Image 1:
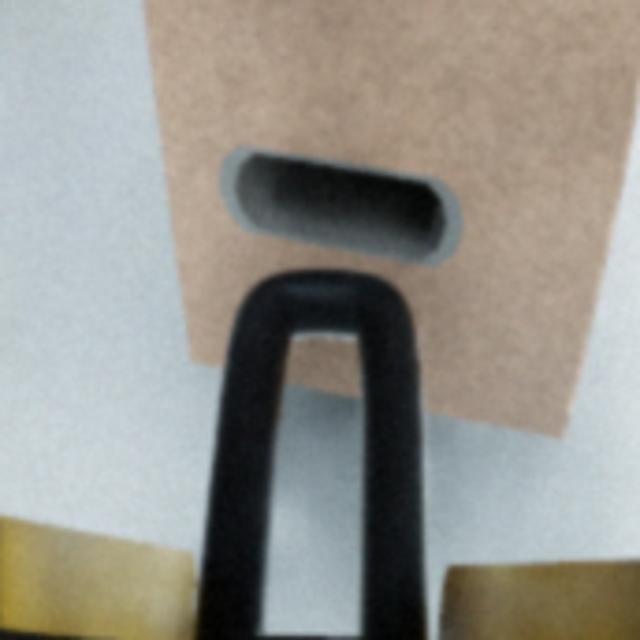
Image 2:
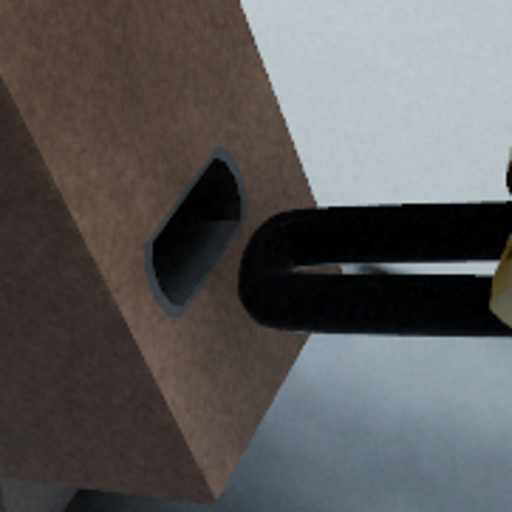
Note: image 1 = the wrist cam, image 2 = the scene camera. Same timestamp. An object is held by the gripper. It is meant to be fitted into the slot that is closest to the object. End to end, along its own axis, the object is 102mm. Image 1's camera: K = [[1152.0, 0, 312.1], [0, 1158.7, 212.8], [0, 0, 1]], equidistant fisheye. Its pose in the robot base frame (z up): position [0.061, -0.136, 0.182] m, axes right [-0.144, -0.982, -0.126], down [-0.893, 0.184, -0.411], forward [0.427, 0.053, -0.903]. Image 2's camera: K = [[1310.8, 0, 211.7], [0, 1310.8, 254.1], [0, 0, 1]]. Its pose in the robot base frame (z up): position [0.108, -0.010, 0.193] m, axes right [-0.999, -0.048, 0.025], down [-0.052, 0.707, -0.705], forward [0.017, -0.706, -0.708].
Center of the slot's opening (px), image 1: x=338, y=206
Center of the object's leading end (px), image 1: x=326, y=277
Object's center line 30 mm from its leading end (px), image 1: x=314, y=547
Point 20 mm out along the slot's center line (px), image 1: x=282, y=349
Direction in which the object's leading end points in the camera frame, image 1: [0.04, -0.79, 0.61]
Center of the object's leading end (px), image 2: x=241, y=269
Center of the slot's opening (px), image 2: x=199, y=230
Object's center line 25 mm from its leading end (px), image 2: x=432, y=268
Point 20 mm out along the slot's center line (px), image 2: x=335, y=230
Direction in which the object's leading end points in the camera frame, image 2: [-0.96, 0.01, 0.29]
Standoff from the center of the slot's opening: 4.2 mm
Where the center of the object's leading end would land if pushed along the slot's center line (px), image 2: x=215, y=269
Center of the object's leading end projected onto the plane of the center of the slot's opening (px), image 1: x=336, y=250

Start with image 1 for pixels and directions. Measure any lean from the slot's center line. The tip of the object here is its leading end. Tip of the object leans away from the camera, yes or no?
No

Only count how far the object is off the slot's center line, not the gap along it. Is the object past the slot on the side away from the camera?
Yes

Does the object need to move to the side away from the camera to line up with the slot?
No

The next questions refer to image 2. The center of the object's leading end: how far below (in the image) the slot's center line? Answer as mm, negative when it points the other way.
5.0
